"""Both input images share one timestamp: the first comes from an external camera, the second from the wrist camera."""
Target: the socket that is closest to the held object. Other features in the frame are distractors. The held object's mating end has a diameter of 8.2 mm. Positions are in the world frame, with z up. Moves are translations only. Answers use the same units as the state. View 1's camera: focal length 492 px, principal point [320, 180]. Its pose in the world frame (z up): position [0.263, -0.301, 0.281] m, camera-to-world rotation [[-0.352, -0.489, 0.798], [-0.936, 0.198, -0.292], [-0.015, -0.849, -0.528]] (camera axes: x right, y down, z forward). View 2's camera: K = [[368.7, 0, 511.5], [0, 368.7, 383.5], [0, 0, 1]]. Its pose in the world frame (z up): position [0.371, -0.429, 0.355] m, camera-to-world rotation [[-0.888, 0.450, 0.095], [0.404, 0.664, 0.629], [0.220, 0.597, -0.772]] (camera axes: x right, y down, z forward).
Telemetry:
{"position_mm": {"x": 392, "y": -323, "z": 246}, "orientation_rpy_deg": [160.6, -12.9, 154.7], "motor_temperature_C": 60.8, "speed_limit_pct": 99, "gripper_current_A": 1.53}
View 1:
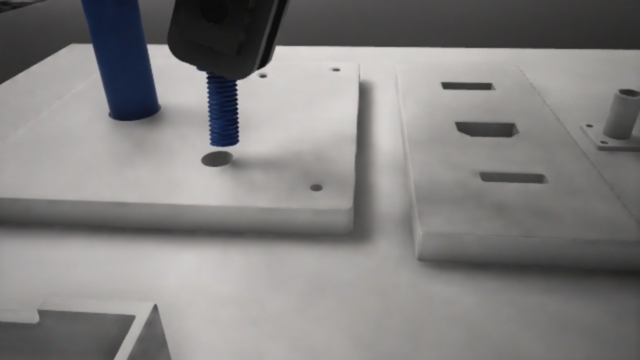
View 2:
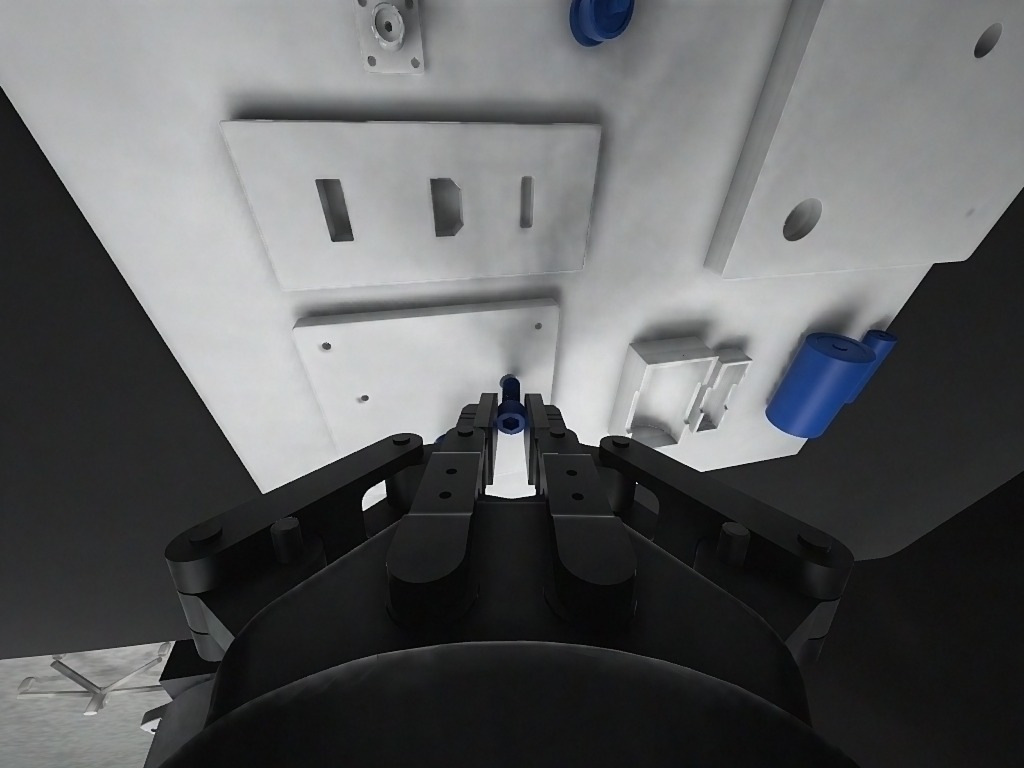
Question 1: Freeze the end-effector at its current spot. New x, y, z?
{"x": 392, "y": -323, "z": 246}
